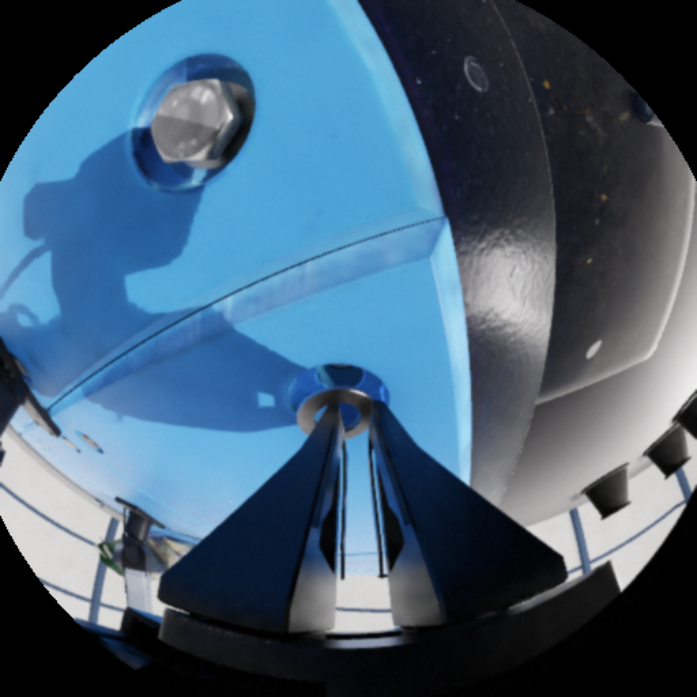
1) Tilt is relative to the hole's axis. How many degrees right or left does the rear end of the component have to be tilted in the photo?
9° left.
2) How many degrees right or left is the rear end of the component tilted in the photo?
9° right.
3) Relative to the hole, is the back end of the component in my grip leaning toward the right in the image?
Yes
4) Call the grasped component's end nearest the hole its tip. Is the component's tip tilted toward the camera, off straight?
No.
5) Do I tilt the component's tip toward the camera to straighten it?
Yes.
